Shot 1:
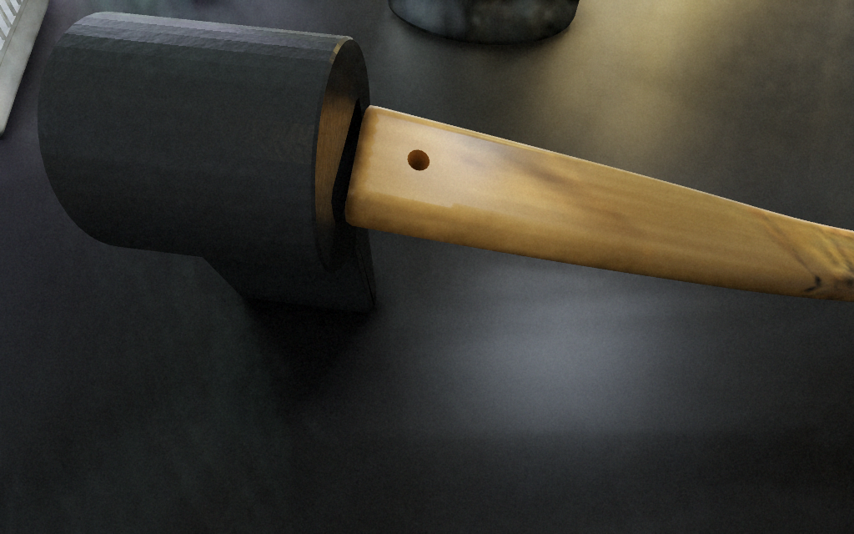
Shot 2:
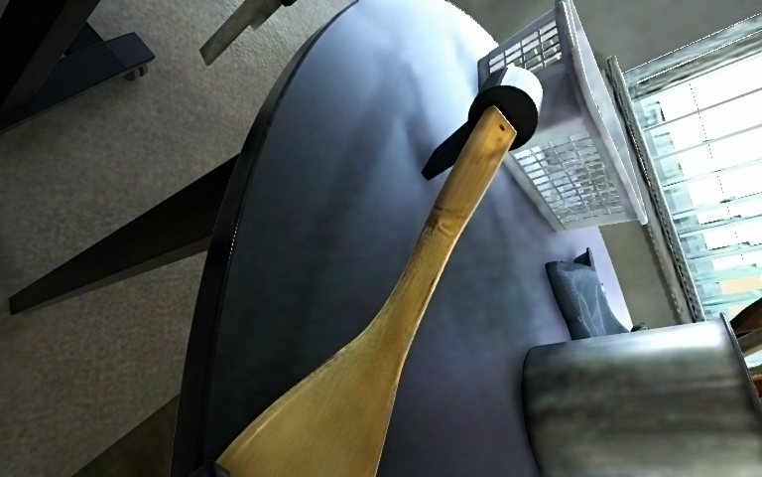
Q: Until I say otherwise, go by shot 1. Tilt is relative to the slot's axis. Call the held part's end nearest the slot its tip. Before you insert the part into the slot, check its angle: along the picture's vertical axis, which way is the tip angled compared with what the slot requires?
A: Up
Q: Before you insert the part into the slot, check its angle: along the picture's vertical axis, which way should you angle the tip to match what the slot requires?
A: Down
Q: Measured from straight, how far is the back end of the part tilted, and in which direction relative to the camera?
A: 9°, away from the camera
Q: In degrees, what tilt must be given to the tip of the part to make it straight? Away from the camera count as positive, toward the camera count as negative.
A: +9°
